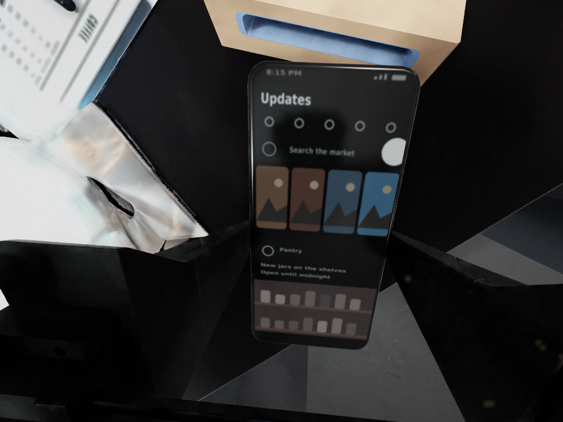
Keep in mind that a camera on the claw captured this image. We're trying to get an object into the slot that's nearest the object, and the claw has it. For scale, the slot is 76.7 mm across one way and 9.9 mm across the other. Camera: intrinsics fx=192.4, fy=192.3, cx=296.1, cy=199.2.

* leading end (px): (333, 65)
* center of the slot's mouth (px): (325, 42)
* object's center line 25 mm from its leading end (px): (328, 126)
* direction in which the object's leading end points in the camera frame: [0.05, -0.96, -0.28]
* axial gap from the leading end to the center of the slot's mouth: 11.7 mm
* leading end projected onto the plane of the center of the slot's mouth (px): (339, 42)
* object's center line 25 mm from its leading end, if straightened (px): (321, 116)
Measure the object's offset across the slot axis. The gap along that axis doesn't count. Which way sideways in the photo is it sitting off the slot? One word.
right
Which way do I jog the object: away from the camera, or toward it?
away
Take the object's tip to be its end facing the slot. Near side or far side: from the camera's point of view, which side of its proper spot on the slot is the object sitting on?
Near side
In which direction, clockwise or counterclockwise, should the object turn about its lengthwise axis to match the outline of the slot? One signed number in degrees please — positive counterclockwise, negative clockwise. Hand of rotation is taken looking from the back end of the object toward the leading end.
0
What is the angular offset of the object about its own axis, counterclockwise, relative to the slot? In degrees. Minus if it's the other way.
0
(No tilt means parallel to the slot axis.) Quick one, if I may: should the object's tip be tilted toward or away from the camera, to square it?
Away
